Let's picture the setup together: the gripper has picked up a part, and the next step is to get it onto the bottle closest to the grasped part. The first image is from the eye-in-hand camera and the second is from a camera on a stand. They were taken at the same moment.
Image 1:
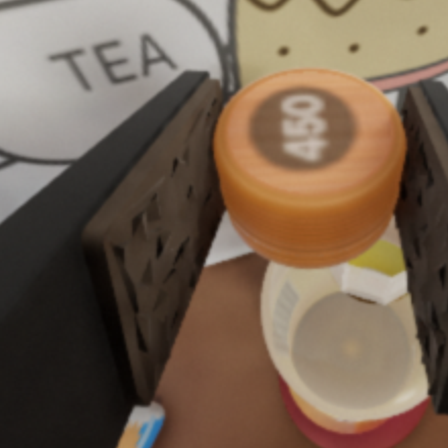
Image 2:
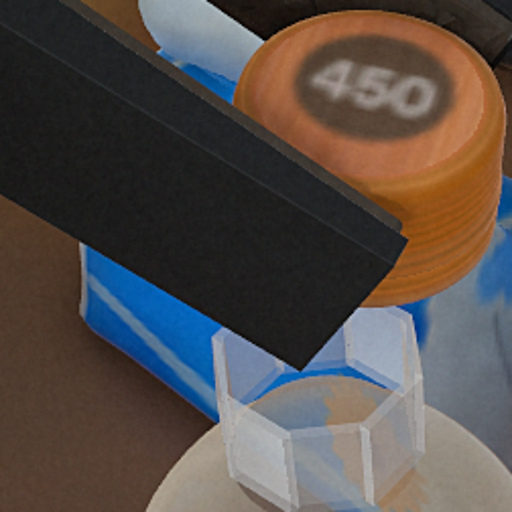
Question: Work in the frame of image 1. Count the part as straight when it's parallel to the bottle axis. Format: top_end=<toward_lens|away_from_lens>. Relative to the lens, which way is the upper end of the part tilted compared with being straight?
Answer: top_end=away_from_lens

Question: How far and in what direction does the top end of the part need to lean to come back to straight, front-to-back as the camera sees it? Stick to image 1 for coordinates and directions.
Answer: 5.5° toward the camera

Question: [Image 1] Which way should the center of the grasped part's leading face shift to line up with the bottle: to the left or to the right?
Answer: right

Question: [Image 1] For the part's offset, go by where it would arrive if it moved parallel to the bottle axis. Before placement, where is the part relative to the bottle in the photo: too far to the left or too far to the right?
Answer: It's too far to the left.

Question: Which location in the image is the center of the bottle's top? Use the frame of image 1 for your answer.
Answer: [383, 222]

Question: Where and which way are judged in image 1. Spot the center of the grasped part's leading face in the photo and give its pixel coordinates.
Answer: [311, 192]

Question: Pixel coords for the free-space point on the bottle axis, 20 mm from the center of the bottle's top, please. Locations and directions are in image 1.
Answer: [395, 174]

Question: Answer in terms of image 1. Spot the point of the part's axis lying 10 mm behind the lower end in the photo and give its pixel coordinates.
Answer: [311, 160]

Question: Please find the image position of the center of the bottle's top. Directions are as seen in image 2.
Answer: [316, 356]

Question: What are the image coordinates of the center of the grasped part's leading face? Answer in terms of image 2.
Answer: [364, 209]

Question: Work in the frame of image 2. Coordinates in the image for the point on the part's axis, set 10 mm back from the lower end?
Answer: [367, 150]

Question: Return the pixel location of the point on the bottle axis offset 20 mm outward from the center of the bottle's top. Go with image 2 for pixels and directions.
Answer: [304, 238]

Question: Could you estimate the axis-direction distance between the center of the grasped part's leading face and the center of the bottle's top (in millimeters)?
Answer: 11.3 mm

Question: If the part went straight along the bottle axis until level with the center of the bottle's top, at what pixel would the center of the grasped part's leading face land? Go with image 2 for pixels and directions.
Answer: [368, 275]

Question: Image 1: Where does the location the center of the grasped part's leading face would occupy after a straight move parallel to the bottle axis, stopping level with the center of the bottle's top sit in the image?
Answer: [313, 218]
